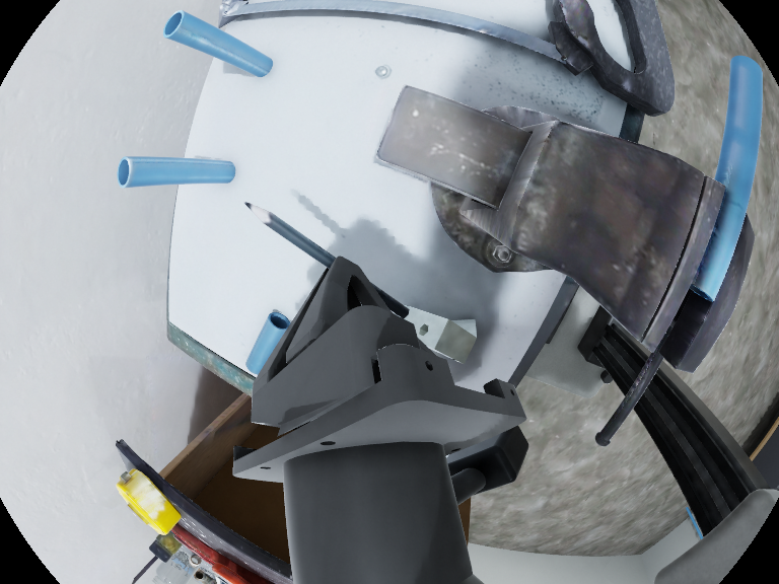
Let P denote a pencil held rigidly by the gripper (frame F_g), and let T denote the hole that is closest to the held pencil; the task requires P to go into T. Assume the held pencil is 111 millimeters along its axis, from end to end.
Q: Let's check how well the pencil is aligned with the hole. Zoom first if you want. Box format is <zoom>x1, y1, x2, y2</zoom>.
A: <zoom>330, 270, 440, 380</zoom>
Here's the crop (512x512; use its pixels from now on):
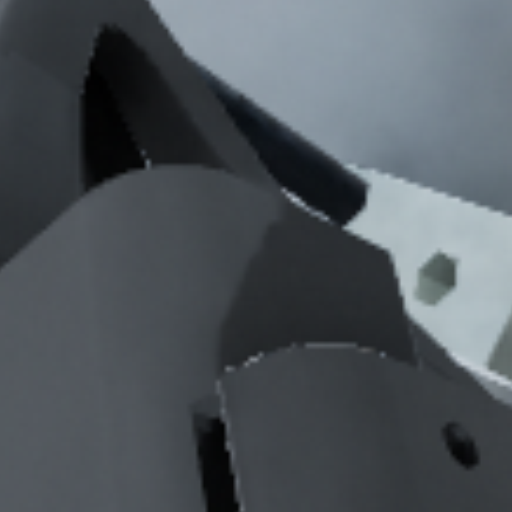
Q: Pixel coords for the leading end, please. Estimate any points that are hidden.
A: (350, 203)
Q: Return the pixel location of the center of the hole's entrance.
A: (436, 278)
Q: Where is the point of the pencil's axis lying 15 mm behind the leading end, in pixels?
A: (266, 145)
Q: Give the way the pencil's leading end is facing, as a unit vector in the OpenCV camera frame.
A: [0.73, 0.52, 0.45]
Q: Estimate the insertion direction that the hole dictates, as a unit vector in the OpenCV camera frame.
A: [0.71, 0.44, 0.55]
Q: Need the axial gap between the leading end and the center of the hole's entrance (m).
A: 0.0209 m
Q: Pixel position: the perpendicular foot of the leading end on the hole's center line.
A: (333, 219)
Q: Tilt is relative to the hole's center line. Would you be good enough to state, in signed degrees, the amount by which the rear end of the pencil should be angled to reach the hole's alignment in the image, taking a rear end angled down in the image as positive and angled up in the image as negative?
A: +3°
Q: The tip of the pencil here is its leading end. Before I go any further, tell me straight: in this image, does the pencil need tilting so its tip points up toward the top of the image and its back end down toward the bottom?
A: Yes
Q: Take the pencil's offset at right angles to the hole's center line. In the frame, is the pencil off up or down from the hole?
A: up
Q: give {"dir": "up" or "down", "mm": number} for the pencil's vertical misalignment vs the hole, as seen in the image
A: {"dir": "up", "mm": 3.0}
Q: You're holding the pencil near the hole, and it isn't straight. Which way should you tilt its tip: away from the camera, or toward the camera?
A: away
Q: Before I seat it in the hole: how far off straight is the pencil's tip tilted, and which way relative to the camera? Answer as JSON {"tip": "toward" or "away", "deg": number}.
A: {"tip": "toward", "deg": 6}
